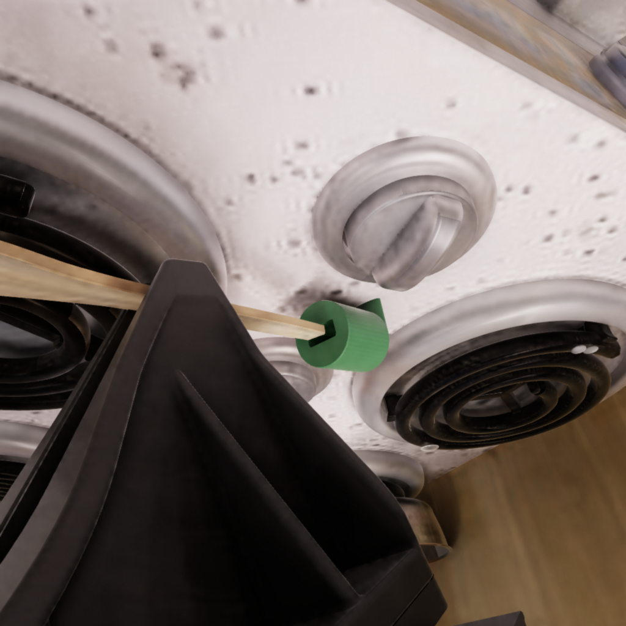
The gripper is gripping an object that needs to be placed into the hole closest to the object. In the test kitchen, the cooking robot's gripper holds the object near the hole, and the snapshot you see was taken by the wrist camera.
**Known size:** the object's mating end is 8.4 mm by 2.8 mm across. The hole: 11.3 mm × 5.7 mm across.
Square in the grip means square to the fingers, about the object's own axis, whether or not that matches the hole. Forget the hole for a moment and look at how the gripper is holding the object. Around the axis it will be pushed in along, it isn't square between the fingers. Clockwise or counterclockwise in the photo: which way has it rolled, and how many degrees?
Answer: clockwise, 12 degrees
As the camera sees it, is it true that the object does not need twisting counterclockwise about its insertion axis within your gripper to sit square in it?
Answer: No
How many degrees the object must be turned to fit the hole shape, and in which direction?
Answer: 5° counterclockwise
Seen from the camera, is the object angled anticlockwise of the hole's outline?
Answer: No
